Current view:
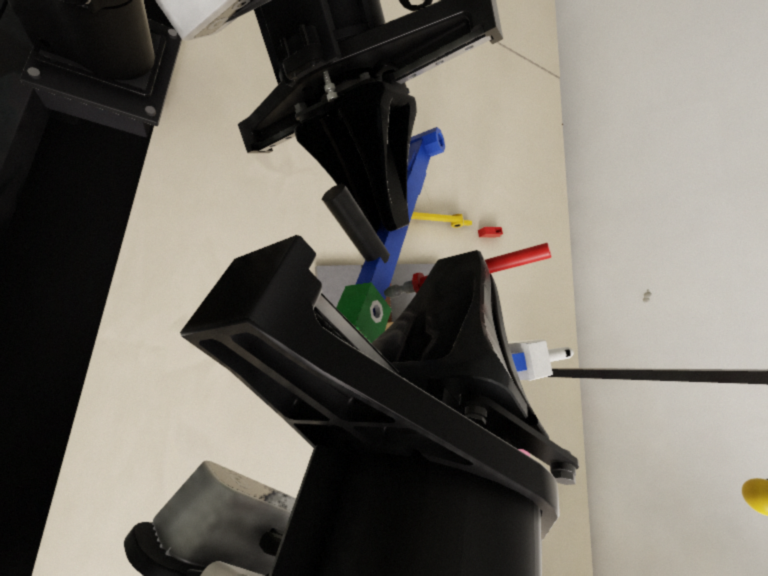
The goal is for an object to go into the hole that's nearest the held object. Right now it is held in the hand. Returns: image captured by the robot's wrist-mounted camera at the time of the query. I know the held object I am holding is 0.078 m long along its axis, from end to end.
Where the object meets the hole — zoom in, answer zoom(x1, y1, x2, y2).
zoom(360, 260, 460, 360)
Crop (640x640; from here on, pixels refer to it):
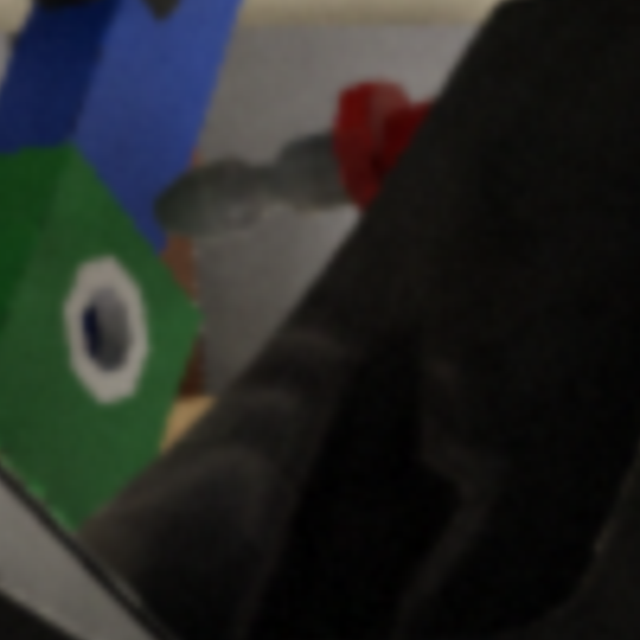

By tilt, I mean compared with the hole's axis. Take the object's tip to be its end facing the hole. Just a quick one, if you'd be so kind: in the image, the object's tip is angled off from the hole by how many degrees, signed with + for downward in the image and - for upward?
+7°

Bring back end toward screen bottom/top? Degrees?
Toward screen bottom, 7°

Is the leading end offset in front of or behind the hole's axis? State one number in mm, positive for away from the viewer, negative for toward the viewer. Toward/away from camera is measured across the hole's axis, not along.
+4.7

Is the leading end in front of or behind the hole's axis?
Behind

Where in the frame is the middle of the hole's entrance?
(106, 329)

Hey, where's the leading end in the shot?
(161, 214)

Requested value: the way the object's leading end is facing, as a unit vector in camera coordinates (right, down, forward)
[-0.84, 0.23, 0.49]

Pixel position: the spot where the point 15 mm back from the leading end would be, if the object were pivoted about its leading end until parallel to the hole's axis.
(328, 195)
